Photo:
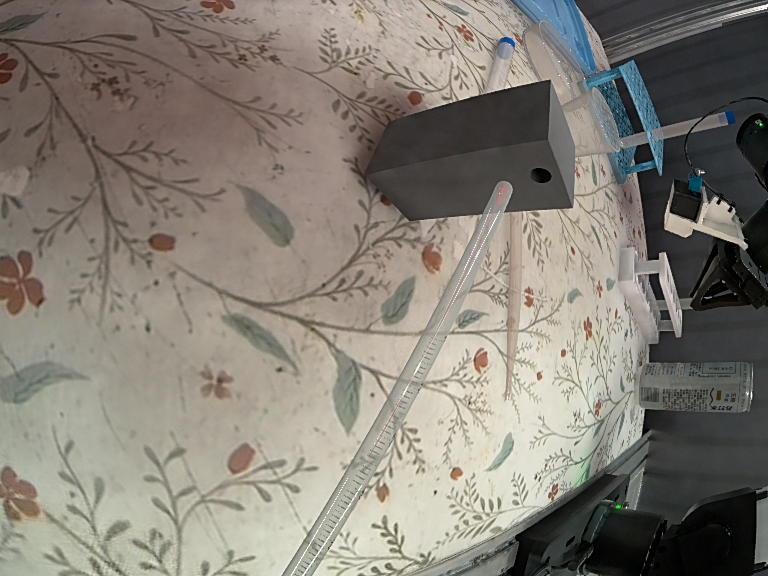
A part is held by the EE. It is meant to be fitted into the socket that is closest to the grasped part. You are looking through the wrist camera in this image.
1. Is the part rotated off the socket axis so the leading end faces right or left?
Right
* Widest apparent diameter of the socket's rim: 22 px
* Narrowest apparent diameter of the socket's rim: 15 px
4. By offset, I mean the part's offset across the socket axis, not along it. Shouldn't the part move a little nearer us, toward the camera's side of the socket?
Yes
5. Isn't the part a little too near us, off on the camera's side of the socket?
No
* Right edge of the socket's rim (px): [551, 177]
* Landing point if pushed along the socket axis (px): [507, 176]
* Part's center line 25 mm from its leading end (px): [480, 242]
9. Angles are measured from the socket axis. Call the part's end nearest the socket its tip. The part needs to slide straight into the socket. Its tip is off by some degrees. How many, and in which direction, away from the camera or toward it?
10 degrees, away from the camera.
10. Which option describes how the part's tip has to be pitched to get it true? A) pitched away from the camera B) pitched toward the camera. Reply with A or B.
B
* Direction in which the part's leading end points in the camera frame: [0.48, -0.78, 0.41]
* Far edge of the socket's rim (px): [539, 182]
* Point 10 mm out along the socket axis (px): [537, 201]
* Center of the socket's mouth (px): [540, 175]
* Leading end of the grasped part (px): [506, 184]
